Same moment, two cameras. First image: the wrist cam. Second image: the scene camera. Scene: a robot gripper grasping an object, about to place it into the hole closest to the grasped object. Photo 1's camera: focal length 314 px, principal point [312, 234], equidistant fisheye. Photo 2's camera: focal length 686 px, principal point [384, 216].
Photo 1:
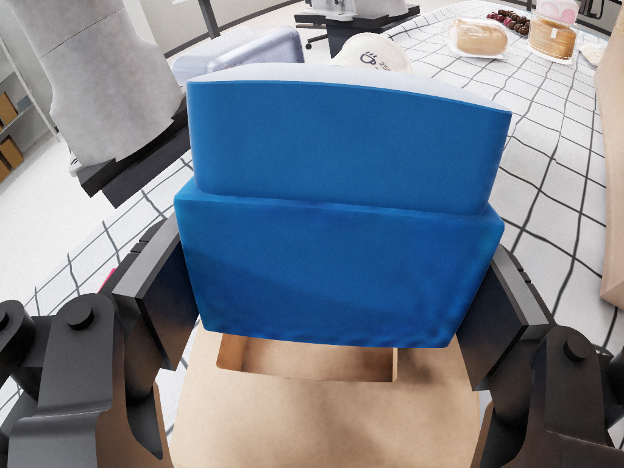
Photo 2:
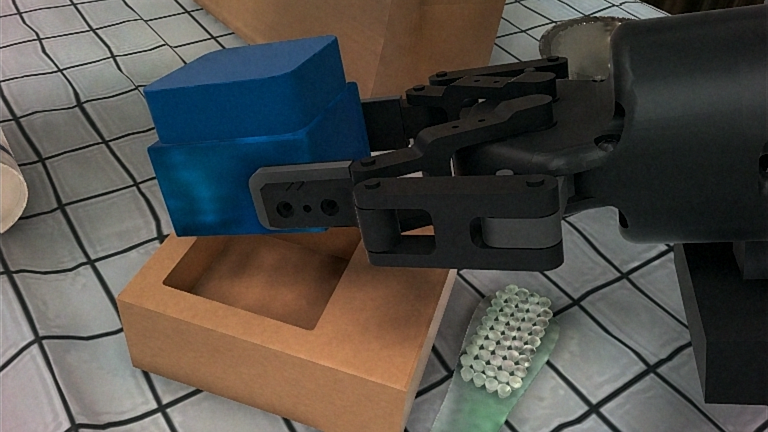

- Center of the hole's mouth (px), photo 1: [310, 295]
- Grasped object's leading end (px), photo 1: [330, 263]
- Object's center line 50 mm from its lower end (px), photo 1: [346, 100]
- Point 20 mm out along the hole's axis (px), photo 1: [300, 267]
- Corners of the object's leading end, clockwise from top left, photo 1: [254, 207], [408, 219], [450, 348], [201, 330]
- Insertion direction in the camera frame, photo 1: [0.16, 0.62, 0.77]
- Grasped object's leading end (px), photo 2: [280, 197]
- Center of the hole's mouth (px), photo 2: [270, 253]
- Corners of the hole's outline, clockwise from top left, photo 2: [236, 189], [367, 226], [312, 331], [160, 284]
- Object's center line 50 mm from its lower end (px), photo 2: [249, 79]
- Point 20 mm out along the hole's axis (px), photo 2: [269, 217]
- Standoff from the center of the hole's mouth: 22.7 mm
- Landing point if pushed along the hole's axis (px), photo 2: [281, 238]
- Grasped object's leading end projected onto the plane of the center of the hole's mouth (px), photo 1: [337, 296]
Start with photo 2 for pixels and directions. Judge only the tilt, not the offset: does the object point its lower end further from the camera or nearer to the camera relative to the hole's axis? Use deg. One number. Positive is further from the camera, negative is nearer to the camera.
-17
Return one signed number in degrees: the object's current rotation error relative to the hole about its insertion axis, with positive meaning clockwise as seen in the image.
-4
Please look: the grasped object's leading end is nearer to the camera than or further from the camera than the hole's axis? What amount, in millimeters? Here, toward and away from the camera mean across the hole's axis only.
Further, 9.2 mm
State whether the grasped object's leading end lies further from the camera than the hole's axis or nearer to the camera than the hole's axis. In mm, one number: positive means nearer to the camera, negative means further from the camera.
-9.2
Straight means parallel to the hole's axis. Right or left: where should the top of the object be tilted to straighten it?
right
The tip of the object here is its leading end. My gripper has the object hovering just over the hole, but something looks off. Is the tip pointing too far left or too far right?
Too far right.
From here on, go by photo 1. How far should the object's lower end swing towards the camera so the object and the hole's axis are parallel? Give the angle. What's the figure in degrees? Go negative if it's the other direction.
-15
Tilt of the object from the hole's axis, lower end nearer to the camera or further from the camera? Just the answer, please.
Nearer
